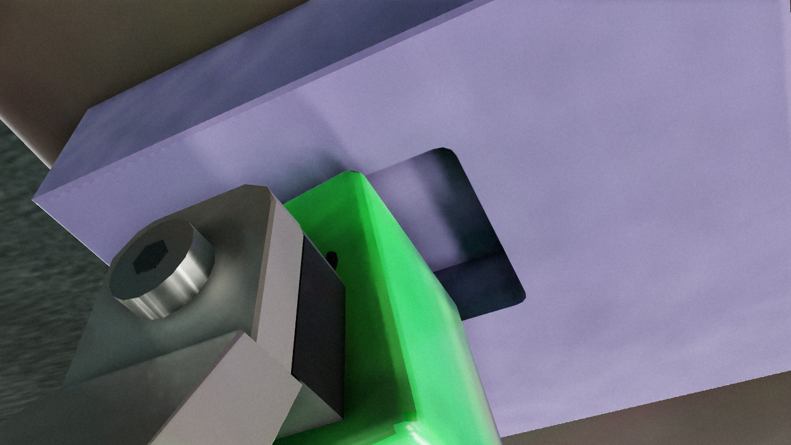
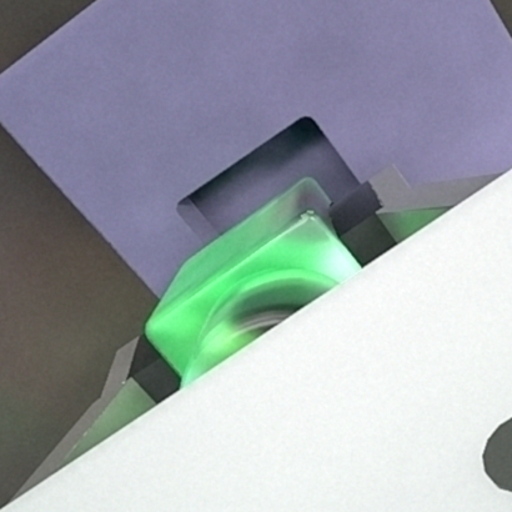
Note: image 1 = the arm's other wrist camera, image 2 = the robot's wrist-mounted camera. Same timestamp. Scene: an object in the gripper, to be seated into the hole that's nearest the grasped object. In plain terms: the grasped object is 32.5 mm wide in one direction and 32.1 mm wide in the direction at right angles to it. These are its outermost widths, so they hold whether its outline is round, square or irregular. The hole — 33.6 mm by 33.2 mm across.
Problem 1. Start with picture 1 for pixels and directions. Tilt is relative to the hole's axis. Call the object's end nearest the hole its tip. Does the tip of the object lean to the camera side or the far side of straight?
It leans to the far side, by 2.8°.

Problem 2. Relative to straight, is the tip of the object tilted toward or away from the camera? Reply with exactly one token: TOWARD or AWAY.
AWAY

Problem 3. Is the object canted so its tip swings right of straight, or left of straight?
Left

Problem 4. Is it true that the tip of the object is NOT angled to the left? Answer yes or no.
no

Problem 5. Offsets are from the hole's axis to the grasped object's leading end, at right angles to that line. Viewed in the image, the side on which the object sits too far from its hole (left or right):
Left
